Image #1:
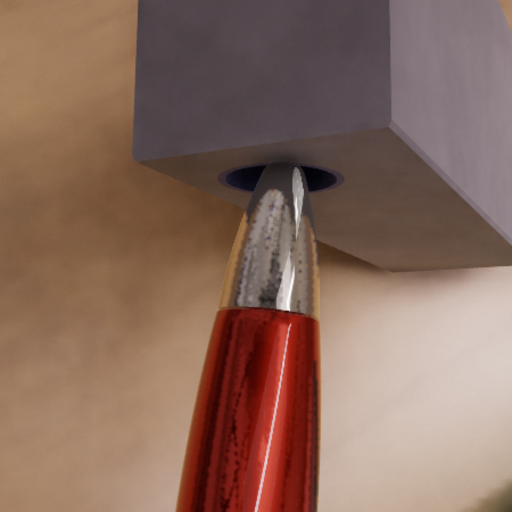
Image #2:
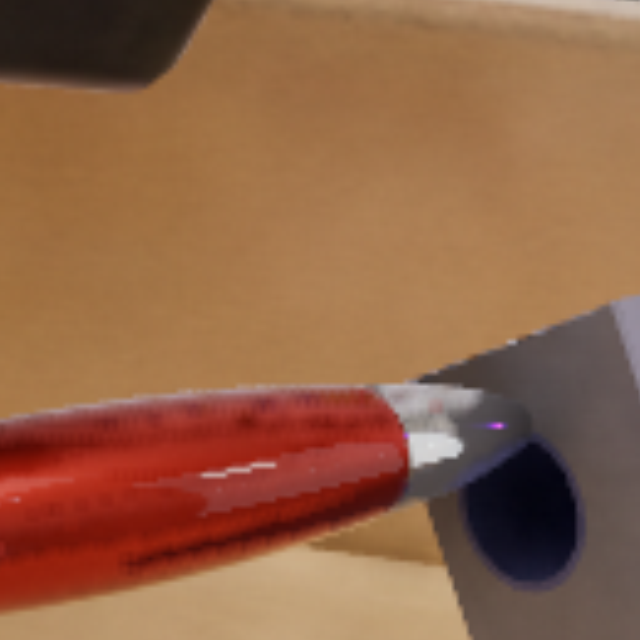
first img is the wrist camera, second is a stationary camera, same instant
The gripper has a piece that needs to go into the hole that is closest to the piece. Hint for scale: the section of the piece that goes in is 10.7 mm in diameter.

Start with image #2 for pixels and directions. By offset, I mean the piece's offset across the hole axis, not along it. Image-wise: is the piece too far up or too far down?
Too far up
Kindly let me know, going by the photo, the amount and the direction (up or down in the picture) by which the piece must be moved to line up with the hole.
Down, 7 mm
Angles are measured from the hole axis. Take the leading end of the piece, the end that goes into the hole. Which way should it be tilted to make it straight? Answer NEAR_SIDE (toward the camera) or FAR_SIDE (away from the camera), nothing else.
FAR_SIDE
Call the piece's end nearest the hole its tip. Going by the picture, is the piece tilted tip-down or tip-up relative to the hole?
tip-down
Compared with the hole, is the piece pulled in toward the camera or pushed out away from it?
Pulled in
